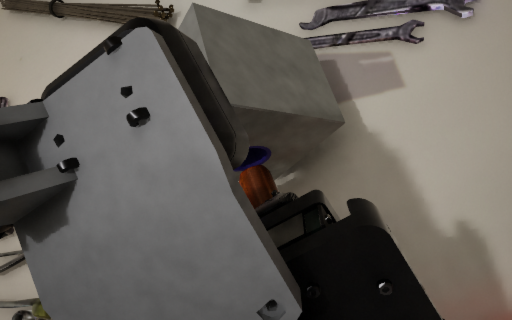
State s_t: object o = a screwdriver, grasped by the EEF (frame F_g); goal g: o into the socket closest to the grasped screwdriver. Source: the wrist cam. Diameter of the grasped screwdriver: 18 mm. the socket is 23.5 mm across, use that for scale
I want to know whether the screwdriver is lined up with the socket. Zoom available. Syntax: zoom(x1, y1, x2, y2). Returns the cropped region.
zoom(200, 120, 300, 220)
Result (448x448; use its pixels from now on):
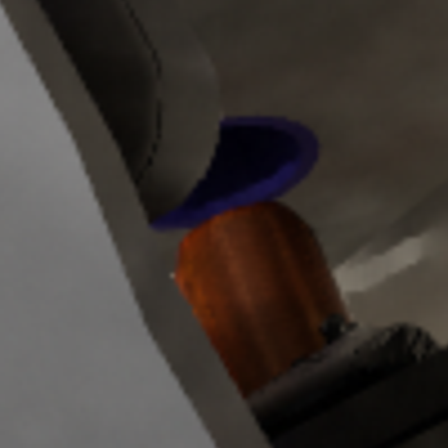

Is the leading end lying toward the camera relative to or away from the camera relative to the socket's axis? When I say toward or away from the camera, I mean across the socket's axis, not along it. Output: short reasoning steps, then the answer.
Leading end at (234, 233), socket at (207, 176)
Gap along the axis ≈ 6.2 mm
Pushed straight in, it lands at (221, 188)
Its miss has a component of 15.4 px away from the camera
Scale that way ≈ 3.65 px/mm
Offset = 15.4 / 3.65 = 4.2 mm
Answer: Away
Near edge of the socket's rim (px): (194, 131)
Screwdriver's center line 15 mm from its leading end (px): (281, 344)
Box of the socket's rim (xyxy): [109, 125, 303, 223]
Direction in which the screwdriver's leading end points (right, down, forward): [-0.36, -0.83, 0.42]
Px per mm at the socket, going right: 8.5
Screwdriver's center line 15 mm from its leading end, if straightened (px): (267, 349)
